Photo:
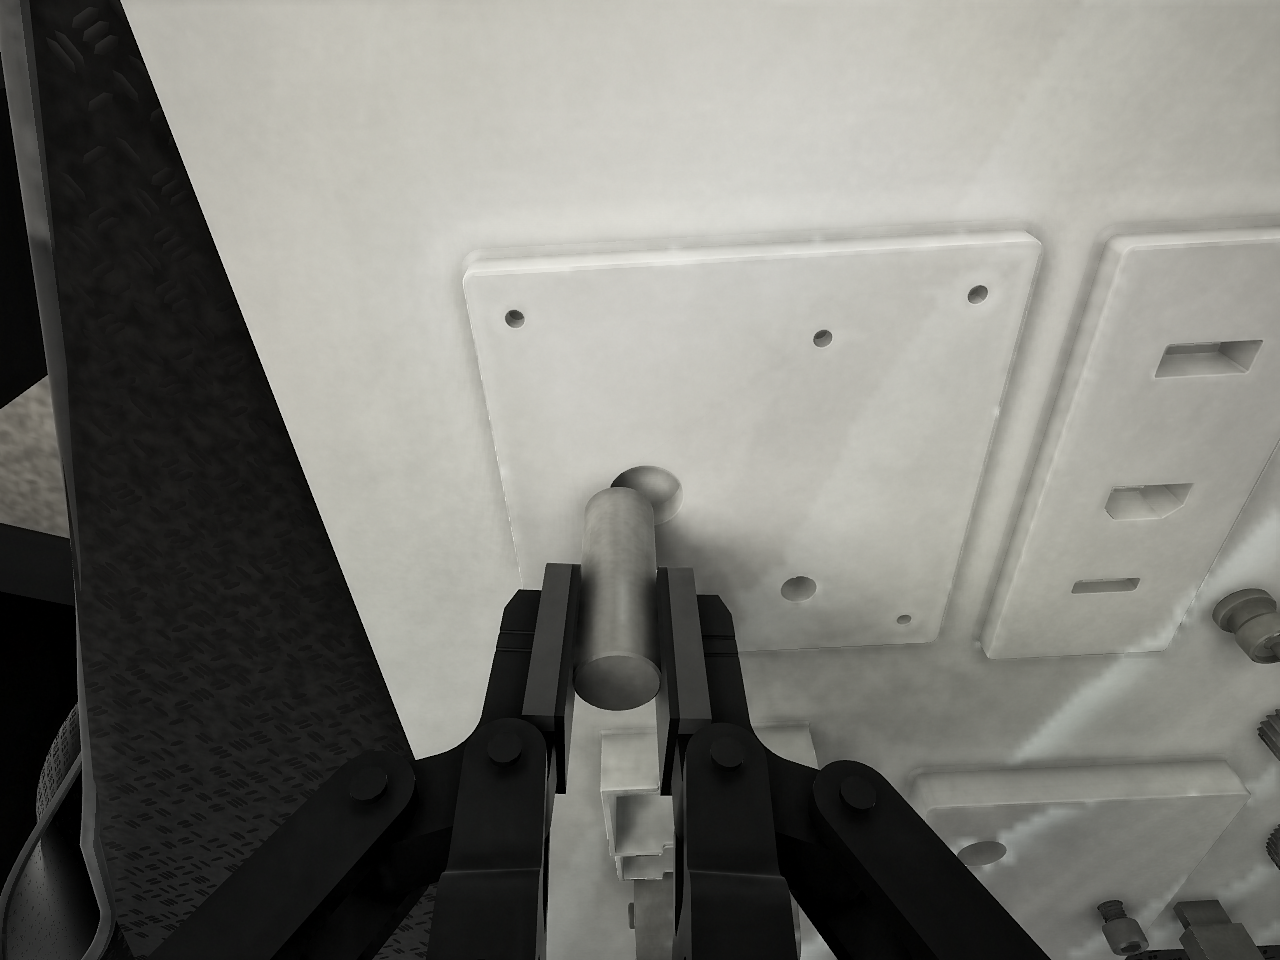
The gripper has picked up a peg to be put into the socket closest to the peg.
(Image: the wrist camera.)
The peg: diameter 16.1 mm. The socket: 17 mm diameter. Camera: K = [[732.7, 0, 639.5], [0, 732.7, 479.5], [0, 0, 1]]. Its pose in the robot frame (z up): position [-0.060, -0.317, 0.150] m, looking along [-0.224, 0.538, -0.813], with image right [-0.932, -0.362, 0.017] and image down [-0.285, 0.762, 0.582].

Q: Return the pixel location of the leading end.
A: (619, 513)

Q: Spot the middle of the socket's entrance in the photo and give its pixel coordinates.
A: (645, 497)

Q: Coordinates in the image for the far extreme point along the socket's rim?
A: (645, 526)

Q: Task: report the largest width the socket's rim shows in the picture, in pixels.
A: 74 px

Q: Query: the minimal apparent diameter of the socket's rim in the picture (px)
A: 59 px

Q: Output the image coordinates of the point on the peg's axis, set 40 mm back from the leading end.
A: (617, 643)

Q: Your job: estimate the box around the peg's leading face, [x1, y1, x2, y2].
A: [584, 485, 653, 539]

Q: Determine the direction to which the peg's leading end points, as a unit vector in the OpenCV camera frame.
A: [-0.02, -0.58, 0.82]

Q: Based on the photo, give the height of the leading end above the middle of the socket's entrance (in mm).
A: 0.9 mm

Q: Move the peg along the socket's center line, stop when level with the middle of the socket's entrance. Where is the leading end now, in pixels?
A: (619, 511)

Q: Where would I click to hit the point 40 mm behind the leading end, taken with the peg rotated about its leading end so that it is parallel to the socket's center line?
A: (617, 644)

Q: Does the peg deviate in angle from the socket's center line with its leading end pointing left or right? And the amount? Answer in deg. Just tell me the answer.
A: 0°

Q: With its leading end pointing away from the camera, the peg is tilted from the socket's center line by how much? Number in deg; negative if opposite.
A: 0

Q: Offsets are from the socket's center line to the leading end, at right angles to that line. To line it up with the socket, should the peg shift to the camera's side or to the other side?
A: the camera's side

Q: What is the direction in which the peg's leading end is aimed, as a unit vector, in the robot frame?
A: [0.00, 0.01, -1.00]

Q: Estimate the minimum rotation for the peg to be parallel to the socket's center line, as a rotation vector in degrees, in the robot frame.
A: [0, 0, 0]

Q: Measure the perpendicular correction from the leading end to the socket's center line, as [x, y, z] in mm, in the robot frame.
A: [-4.4, -6.1, 0.0]
